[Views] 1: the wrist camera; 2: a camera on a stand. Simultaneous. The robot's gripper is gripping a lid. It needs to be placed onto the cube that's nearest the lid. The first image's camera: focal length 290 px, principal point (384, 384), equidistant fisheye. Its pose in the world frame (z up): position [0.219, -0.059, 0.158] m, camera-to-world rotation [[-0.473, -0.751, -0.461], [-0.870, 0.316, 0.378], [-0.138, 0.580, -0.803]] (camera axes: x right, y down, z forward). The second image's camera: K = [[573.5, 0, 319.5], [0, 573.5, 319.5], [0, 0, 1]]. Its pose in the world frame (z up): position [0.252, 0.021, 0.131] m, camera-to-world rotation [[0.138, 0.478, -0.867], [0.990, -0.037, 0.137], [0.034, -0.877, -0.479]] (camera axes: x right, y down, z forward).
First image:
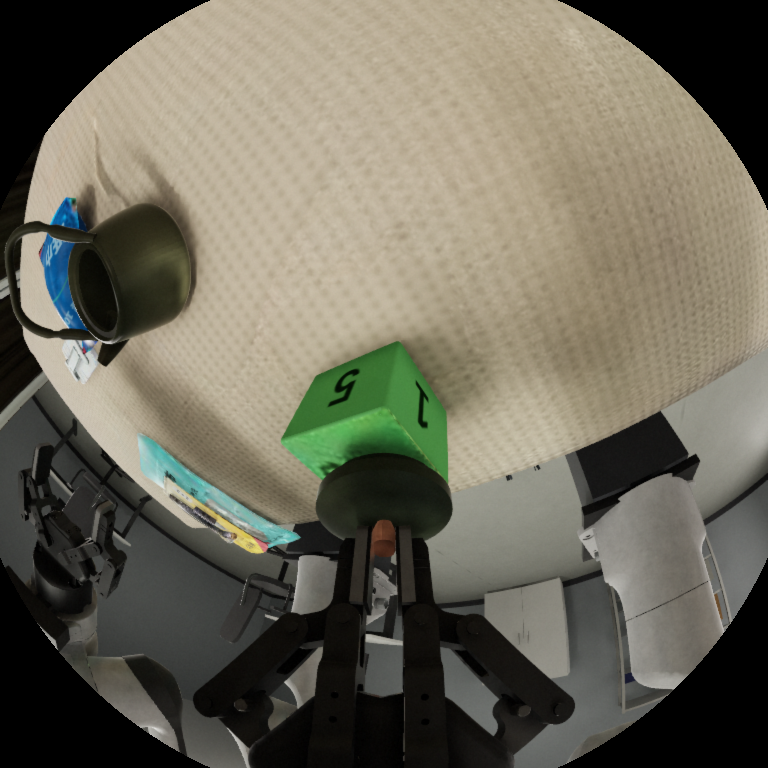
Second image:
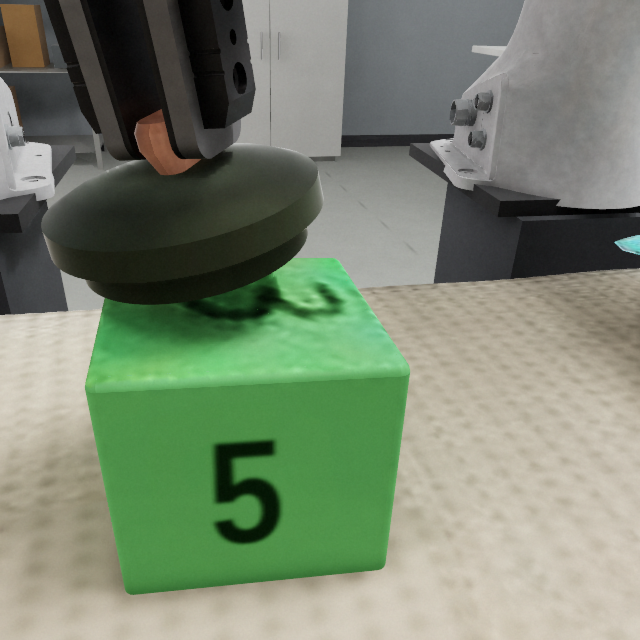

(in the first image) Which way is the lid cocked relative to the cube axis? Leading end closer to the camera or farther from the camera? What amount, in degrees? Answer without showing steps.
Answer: 8.4° farther

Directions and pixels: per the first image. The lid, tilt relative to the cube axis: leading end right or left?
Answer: Left

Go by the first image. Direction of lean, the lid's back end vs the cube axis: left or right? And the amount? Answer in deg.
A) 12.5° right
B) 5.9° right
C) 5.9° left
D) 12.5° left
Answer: B

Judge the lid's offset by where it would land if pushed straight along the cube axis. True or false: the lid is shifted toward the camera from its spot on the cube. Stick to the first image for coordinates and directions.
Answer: False

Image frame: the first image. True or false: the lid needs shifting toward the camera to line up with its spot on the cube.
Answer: True
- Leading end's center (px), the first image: (384, 493)
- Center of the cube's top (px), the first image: (363, 468)
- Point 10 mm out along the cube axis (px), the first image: (360, 483)
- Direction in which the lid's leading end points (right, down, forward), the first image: [0.02, -0.48, 0.88]
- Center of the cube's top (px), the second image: (239, 302)
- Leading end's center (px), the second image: (198, 245)
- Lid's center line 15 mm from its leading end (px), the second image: (182, 188)
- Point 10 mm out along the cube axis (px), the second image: (237, 266)
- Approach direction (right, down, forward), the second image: [-0.03, 0.88, 0.48]
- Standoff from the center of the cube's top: 12.2 mm
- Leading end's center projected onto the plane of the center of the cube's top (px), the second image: (201, 288)
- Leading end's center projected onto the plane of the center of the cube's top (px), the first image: (387, 474)
